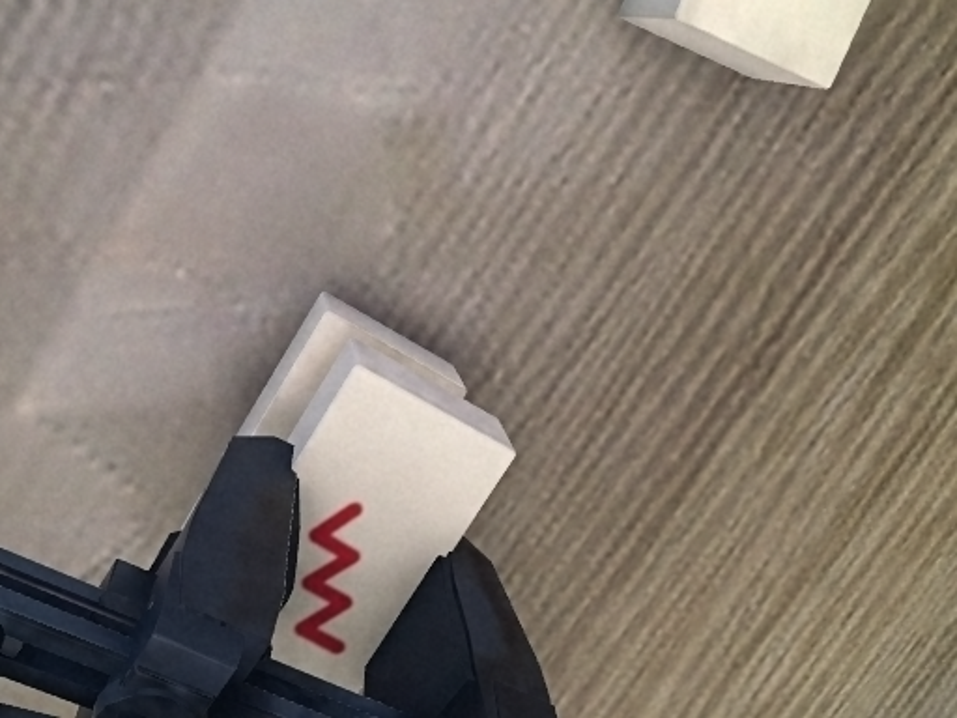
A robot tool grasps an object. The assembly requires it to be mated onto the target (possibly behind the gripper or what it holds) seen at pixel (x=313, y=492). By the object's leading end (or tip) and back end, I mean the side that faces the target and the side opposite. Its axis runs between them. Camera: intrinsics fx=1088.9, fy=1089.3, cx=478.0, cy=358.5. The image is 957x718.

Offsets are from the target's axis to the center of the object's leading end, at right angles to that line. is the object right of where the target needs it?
yes
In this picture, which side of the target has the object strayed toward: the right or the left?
It has strayed toward the right.
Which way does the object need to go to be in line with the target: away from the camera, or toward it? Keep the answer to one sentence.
It needs to go toward the camera.
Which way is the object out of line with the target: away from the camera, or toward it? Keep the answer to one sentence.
It is out of line away from the camera.
